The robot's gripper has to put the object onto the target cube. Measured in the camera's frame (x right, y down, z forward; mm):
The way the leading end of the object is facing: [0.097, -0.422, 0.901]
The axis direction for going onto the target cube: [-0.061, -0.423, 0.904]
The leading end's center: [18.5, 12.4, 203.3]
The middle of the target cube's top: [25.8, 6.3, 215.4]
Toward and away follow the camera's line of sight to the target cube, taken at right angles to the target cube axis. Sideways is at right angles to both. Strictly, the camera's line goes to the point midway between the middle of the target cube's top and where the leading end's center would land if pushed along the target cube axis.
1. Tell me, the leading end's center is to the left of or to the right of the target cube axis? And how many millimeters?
7.8 mm left
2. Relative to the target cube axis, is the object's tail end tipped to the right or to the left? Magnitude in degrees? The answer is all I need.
9 degrees left
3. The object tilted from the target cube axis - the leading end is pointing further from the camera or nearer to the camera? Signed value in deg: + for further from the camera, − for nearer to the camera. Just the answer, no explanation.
+3
